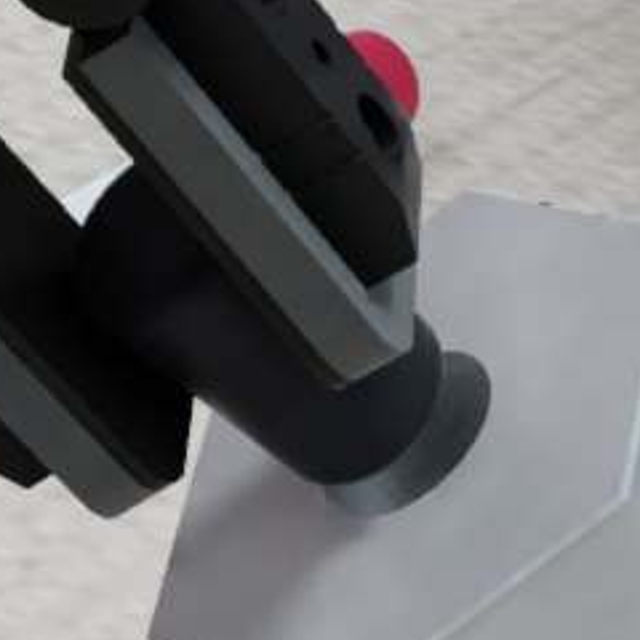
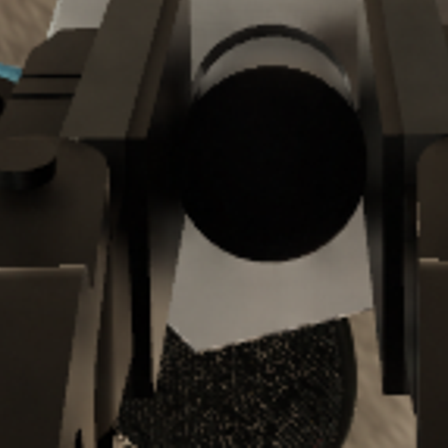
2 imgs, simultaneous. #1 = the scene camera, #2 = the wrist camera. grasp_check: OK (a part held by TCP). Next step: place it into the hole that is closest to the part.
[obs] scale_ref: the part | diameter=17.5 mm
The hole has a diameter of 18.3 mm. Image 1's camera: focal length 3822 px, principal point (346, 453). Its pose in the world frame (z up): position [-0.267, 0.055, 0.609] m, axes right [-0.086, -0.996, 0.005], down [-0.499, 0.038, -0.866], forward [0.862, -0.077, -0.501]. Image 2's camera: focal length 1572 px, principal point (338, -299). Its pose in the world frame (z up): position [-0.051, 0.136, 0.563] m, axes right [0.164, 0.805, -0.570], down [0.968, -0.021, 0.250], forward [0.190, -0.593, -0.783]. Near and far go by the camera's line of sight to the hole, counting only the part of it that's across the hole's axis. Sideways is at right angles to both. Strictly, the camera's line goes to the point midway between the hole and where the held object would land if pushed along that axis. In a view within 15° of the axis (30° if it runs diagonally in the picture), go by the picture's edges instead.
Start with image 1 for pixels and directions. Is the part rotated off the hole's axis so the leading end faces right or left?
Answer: Right
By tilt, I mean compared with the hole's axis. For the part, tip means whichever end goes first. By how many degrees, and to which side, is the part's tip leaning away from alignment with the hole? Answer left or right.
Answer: 5.2 degrees, right
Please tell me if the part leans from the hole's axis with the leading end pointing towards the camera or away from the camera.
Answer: Away
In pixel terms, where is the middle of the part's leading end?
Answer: (370, 404)
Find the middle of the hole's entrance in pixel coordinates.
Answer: (405, 433)
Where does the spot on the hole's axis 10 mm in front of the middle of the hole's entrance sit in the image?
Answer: (339, 366)
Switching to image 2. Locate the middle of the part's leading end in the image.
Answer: (272, 116)
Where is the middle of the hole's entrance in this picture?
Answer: (270, 104)
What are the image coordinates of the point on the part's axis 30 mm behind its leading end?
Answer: (271, 163)
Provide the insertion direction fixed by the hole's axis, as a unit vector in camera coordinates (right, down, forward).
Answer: [-0.02, -0.05, 1.00]
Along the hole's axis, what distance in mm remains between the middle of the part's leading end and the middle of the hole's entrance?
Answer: 4.9 mm
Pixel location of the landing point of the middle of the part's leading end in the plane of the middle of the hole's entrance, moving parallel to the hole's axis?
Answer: (273, 102)
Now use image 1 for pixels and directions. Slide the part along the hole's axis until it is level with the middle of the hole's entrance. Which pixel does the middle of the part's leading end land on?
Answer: (402, 437)
